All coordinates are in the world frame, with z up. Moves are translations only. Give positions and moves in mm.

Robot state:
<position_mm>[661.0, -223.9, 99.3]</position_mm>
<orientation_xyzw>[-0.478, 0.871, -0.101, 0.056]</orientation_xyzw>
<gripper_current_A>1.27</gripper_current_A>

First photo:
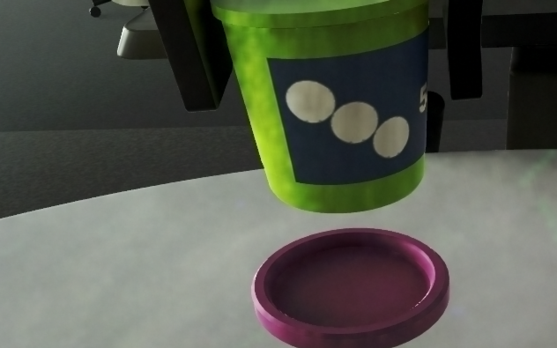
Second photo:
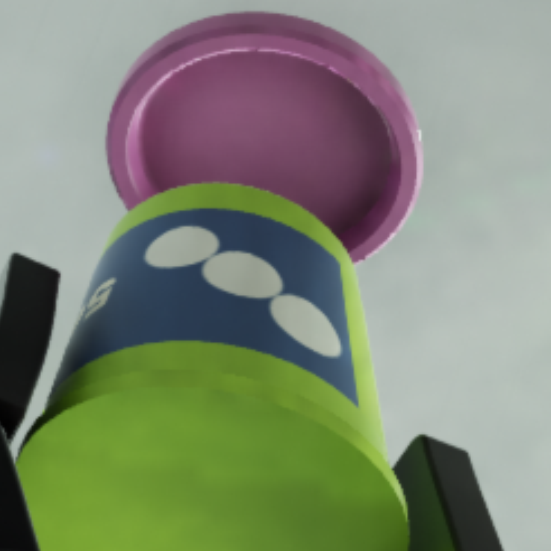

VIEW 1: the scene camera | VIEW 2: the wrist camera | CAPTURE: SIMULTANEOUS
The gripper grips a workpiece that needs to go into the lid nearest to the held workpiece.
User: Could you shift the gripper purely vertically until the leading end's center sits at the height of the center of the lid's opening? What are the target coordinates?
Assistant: [661.0, -223.9, 73.2]
